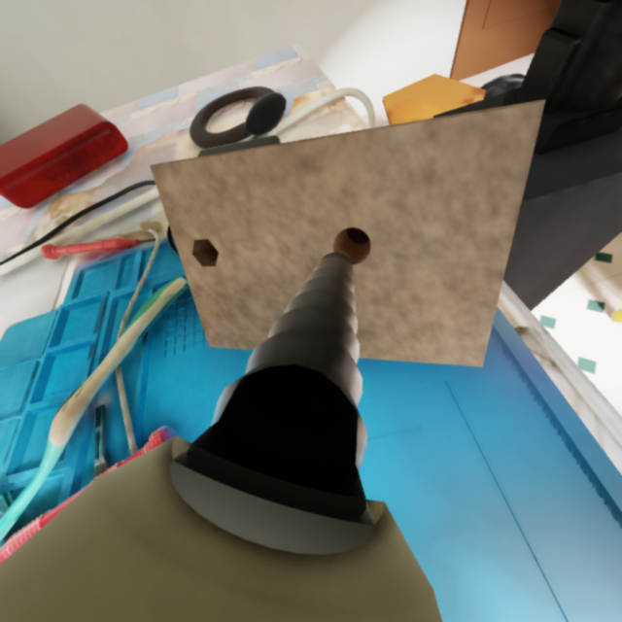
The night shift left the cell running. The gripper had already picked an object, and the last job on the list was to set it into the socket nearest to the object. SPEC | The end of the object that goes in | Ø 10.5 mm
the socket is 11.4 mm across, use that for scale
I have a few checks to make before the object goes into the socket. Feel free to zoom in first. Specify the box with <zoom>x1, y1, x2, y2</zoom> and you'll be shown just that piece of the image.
<zoom>250, 160, 420, 330</zoom>
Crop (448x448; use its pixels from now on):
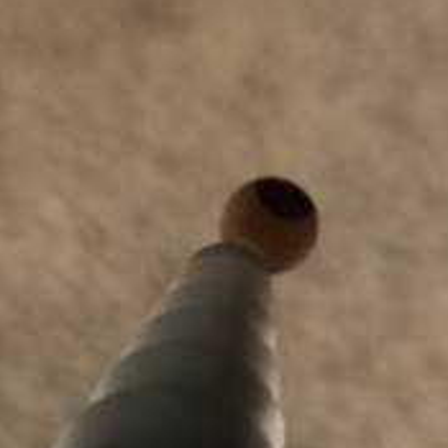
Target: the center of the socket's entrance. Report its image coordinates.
(268, 227)
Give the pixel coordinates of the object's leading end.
(225, 286)
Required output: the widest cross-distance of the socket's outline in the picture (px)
99 px
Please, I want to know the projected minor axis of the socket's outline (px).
97 px
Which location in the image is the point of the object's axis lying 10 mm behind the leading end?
(208, 345)
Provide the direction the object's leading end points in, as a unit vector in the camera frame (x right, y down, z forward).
[0.18, -0.49, 0.85]
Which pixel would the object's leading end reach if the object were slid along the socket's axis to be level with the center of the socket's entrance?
(277, 194)
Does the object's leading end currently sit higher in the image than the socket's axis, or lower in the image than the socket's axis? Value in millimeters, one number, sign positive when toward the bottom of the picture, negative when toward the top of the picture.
-3.8
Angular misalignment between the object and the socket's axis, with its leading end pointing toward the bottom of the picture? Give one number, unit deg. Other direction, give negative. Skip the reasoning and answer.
-2.1
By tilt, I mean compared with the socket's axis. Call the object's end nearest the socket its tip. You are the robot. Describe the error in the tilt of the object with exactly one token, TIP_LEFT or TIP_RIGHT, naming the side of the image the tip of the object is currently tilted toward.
TIP_LEFT
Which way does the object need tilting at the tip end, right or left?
Right
